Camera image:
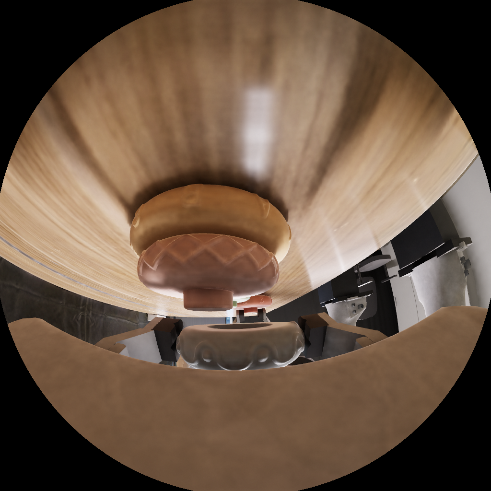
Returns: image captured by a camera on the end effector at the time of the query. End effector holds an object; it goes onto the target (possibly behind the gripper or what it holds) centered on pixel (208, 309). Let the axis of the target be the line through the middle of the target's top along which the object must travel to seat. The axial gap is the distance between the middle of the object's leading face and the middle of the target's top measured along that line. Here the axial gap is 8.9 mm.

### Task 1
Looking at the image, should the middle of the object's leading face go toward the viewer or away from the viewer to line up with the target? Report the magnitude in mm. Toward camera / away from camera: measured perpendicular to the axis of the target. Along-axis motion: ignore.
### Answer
Unclear from this view: somewhere between 9.0 mm toward and 9.0 mm away. I'd look again from closer, or from another side.
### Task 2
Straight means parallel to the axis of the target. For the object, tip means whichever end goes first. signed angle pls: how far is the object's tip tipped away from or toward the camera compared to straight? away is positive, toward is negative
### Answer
-4°
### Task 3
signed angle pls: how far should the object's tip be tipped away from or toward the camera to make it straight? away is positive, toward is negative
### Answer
+4°
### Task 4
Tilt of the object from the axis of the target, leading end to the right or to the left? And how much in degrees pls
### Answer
0°
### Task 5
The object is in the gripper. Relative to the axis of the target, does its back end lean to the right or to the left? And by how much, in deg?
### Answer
0°
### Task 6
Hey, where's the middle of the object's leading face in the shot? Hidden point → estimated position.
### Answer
(239, 325)
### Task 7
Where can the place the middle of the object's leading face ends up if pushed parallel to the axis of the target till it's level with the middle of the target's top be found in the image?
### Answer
(238, 308)
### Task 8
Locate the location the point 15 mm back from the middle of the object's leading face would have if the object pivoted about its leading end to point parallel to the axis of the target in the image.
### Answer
(241, 355)
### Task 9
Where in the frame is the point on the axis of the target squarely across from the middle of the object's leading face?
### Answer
(208, 326)
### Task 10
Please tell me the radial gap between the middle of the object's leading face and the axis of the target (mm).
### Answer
16.2
